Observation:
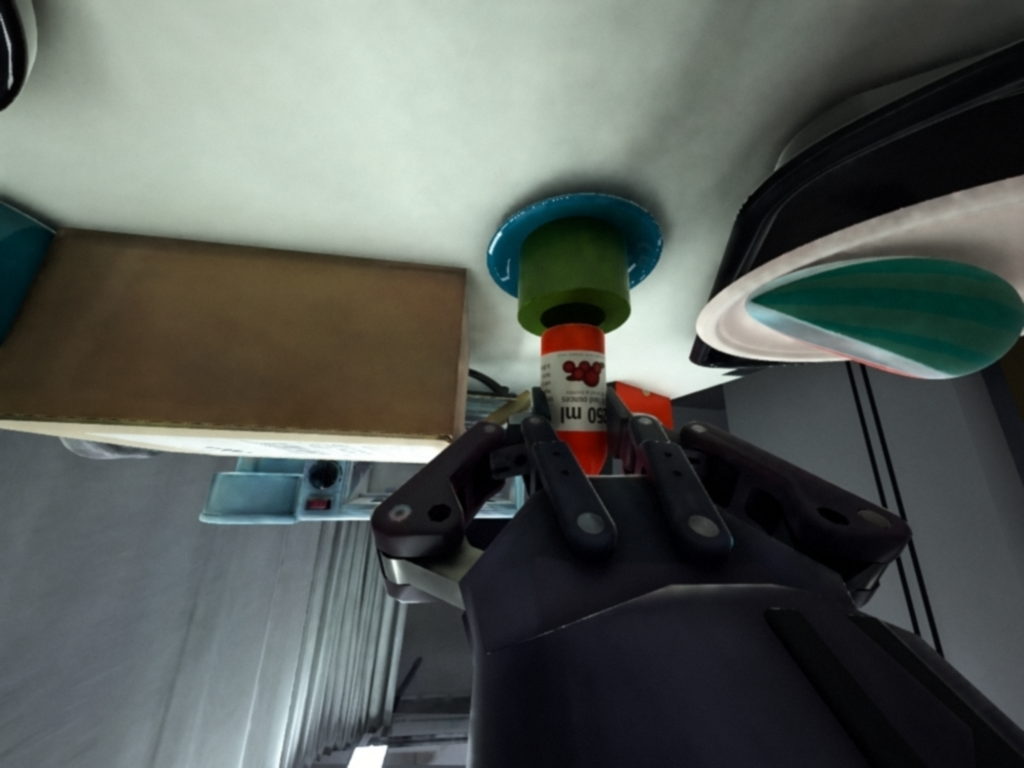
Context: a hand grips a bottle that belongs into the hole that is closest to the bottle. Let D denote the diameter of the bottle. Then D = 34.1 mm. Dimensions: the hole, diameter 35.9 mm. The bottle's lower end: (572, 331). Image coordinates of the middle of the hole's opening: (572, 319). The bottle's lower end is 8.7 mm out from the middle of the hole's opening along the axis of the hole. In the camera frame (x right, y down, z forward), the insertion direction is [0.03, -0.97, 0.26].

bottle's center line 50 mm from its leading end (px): (573, 424)
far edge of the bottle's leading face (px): (572, 339)
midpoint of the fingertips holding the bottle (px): (569, 402)
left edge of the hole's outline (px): (540, 320)
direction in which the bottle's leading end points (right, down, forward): [0.02, -0.99, 0.13]
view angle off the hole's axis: 63°
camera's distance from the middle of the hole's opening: 18.0 cm
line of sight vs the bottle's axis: 73°
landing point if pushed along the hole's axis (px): (572, 317)
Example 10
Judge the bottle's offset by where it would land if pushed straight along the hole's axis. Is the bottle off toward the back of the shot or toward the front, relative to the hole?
Toward the front
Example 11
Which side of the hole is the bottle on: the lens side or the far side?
the lens side
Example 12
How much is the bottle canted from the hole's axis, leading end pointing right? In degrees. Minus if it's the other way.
0
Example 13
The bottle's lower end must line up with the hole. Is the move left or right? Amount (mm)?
0 mm
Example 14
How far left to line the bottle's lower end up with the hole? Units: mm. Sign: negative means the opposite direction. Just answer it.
0
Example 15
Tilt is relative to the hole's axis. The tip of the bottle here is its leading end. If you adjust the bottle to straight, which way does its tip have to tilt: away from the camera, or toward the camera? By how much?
Away from the camera, 7 degrees
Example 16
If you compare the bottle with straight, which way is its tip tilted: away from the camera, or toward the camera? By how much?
Toward the camera, 7 degrees
